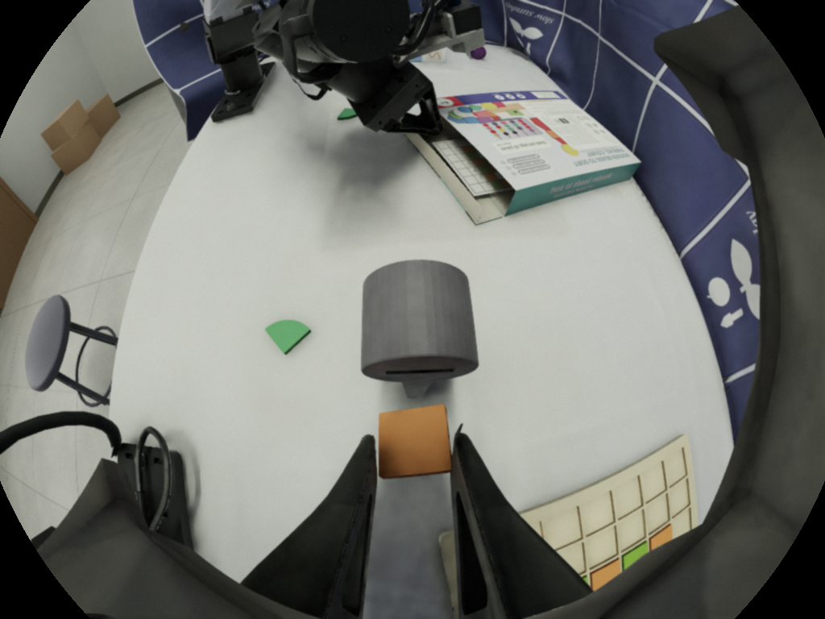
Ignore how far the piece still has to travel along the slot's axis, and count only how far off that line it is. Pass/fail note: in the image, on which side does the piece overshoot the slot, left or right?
Left

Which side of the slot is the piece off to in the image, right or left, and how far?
Left, 3.7 mm

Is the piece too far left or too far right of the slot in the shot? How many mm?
Left, 3.7 mm

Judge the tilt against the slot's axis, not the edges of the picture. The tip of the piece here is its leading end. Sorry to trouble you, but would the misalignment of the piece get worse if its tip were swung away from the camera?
Yes

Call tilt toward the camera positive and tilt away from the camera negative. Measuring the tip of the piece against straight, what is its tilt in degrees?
-20°

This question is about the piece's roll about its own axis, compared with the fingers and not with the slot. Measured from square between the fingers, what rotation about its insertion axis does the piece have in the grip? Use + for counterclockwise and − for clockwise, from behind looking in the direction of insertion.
14°

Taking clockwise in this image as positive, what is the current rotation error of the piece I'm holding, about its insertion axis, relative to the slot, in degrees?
-14°
